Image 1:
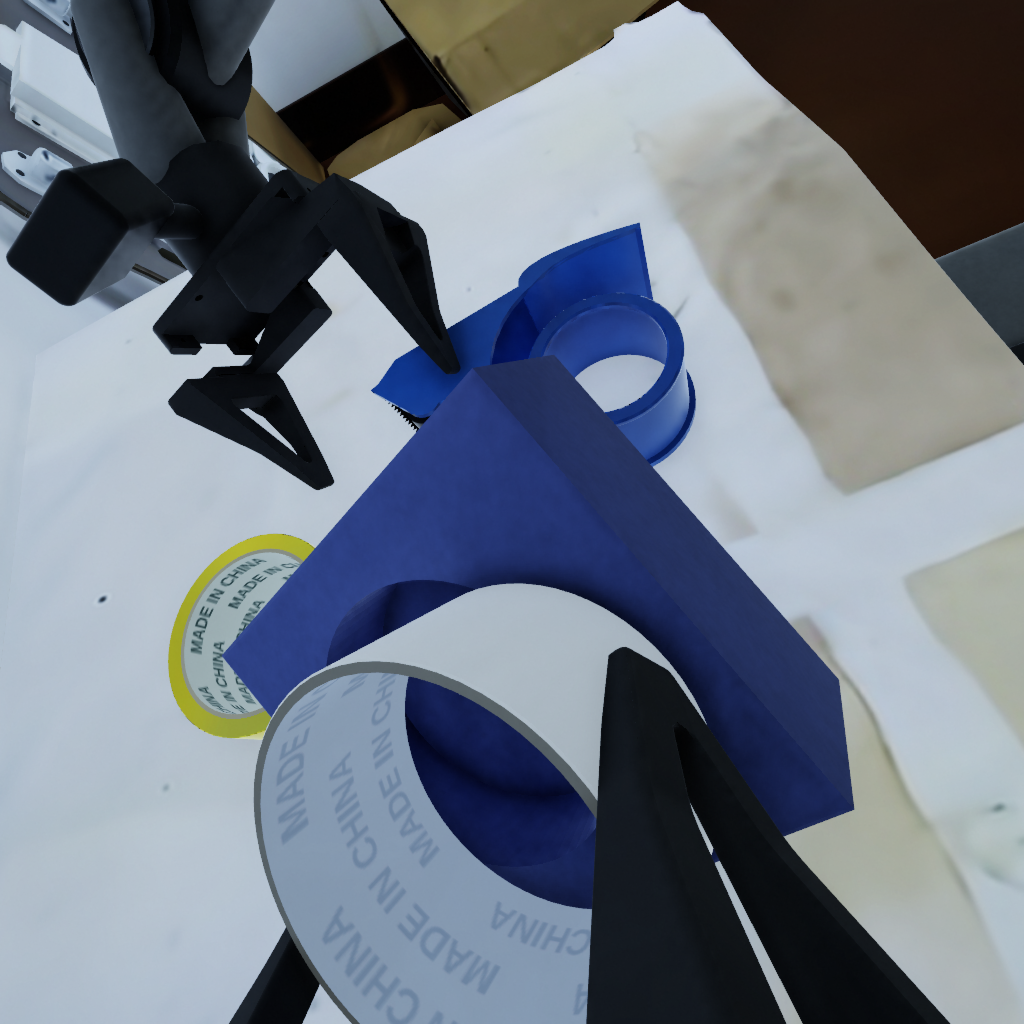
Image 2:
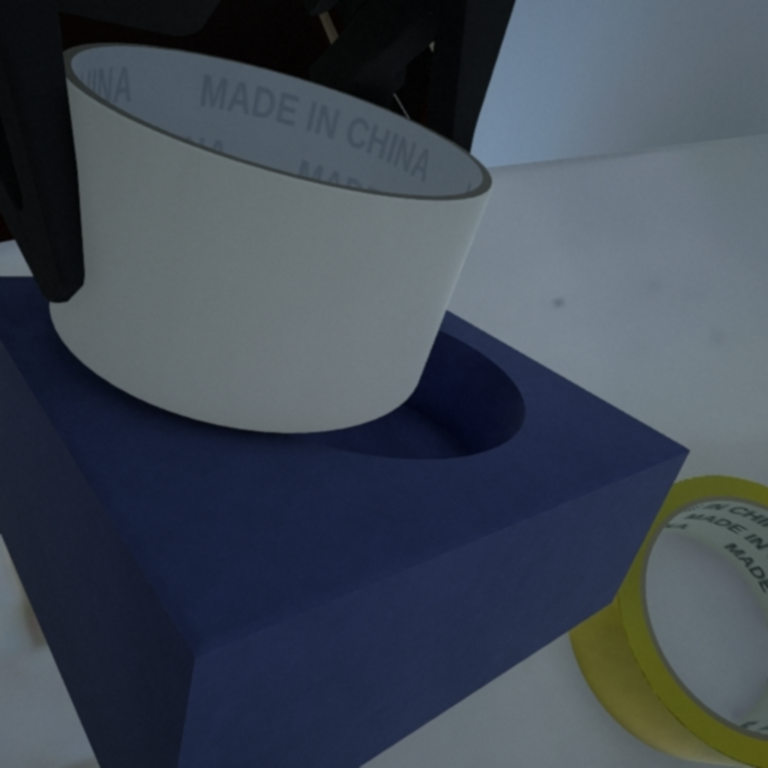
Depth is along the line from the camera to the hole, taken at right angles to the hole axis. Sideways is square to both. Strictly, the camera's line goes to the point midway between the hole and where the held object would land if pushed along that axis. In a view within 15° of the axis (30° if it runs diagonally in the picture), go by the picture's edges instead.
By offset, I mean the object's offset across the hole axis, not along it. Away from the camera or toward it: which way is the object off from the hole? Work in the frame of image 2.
toward
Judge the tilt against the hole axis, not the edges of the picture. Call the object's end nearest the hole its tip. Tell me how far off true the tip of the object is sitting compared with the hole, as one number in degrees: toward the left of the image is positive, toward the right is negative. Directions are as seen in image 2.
3°
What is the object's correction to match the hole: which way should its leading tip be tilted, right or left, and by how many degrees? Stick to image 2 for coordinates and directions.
Right, 3 degrees
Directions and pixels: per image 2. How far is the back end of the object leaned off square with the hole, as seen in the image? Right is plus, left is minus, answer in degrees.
3°
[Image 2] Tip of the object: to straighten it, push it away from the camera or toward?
Toward
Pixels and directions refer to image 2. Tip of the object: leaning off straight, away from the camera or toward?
Away
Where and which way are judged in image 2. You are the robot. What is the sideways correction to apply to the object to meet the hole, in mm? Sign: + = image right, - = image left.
+25.7 mm
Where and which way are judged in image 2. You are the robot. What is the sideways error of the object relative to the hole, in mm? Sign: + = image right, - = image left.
-25.7 mm
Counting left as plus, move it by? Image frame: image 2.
-25.7 mm
